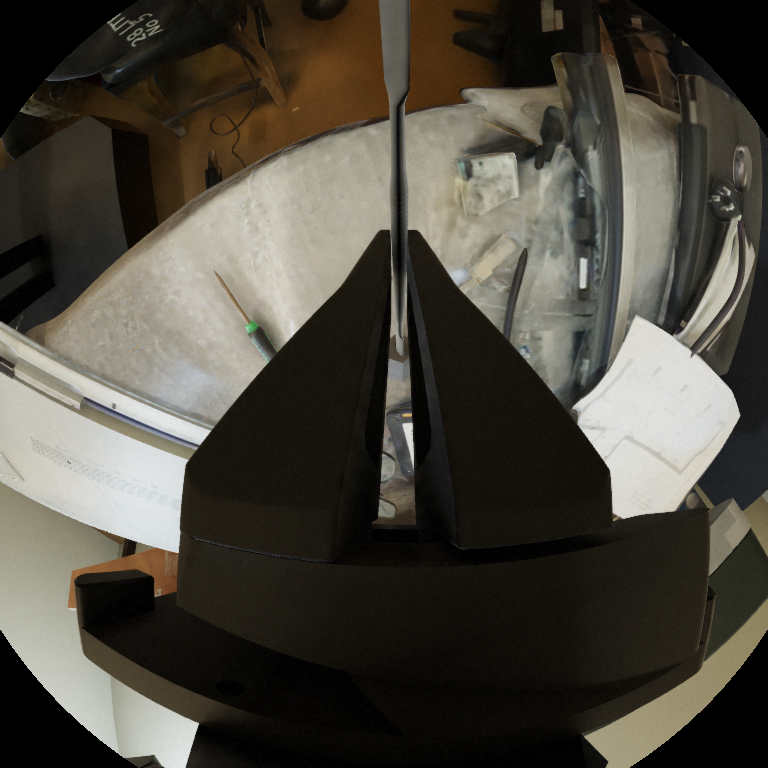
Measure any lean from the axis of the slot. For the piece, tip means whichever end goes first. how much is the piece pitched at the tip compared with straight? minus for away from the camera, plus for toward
-4°

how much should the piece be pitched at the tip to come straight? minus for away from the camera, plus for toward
+4°

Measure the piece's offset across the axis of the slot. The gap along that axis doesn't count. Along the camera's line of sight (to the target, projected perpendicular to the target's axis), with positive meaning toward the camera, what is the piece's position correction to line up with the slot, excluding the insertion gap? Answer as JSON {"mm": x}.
{"mm": -3.6}

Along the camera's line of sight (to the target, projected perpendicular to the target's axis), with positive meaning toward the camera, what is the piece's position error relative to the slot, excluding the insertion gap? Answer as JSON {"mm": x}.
{"mm": 3.6}
